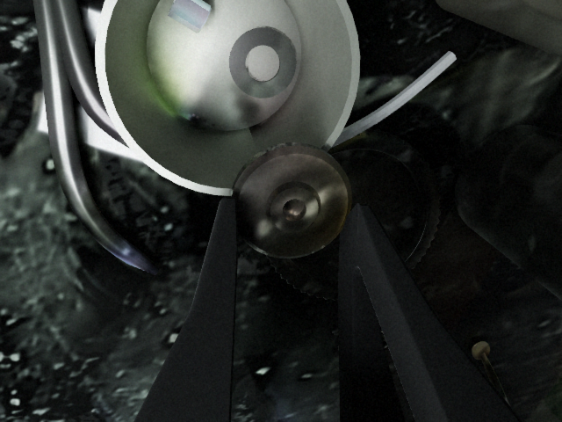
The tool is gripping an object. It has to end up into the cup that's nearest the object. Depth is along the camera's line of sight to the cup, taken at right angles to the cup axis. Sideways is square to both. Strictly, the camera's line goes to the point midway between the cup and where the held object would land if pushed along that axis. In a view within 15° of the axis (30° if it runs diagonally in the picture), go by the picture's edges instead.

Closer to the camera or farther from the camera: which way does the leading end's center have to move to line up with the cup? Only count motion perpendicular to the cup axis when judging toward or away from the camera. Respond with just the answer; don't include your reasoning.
Closer
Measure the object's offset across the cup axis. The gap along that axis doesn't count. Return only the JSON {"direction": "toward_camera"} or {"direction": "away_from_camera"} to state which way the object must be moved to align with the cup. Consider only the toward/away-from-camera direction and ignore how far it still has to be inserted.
{"direction": "toward_camera"}
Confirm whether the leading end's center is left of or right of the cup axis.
Right
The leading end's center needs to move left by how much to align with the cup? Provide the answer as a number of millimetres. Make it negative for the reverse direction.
0.9
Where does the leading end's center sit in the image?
x=289, y=199
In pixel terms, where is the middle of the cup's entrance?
x=233, y=74
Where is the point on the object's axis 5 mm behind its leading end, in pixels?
x=293, y=206
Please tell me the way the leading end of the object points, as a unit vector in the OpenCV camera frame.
[-0.14, -0.41, 0.90]
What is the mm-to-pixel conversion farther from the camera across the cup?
4.6
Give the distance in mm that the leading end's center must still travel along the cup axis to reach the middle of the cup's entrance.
Can't tell exactly from nearly end-on: probably 0 to 3 mm. A side view would settle it.
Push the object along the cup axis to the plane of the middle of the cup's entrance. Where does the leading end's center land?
x=289, y=198
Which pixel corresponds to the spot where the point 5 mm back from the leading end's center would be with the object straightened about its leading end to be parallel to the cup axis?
x=293, y=206
